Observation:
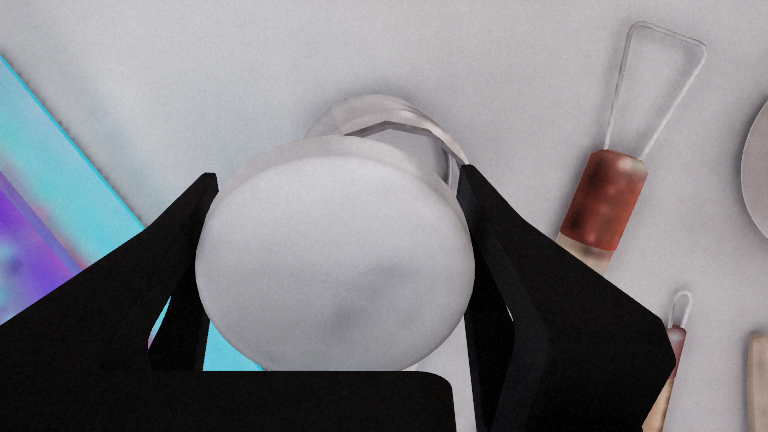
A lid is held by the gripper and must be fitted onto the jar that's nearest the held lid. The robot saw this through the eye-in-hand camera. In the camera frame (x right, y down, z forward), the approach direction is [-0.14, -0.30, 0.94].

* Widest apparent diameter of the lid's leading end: 268 px
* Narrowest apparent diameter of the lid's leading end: 220 px
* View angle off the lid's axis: 35°
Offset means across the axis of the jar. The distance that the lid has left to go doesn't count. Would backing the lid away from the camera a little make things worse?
No
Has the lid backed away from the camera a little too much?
No
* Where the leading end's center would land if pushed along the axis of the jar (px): (320, 182)
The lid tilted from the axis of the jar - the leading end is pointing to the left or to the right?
Right
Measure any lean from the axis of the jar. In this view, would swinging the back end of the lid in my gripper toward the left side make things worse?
Yes
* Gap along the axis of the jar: 65.7 mm
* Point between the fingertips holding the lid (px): (339, 187)
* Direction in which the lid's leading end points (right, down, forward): [-0.03, -0.53, 0.85]
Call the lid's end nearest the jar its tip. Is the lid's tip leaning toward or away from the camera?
It's leaning toward the camera.
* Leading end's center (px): (337, 255)
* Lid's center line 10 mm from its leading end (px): (336, 282)
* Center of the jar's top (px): (392, 209)
